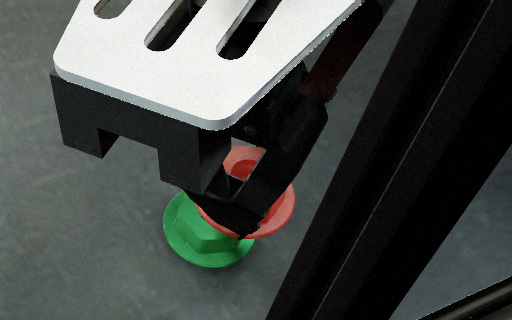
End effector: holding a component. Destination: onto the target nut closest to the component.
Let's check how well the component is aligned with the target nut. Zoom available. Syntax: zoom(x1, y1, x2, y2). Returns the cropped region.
zoom(150, 130, 340, 320)
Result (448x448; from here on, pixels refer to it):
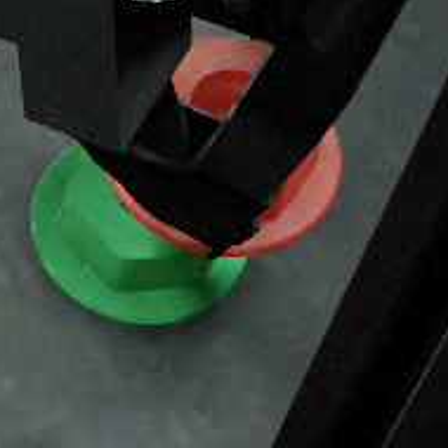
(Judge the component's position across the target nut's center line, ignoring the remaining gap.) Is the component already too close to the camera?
Yes
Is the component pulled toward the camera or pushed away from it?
pulled
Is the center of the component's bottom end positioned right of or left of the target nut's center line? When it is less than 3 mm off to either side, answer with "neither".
right
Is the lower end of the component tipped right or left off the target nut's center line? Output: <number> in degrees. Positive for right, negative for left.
+3
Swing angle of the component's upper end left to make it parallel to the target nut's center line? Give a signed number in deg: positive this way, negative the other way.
-3
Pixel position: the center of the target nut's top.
(154, 187)
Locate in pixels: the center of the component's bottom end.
(221, 157)
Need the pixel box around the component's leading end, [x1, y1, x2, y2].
[102, 60, 339, 260]
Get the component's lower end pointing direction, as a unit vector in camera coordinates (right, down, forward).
[-0.16, 0.59, 0.79]
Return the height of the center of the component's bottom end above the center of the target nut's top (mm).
20.0 mm
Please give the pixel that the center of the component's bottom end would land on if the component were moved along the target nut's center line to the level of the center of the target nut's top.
(196, 228)
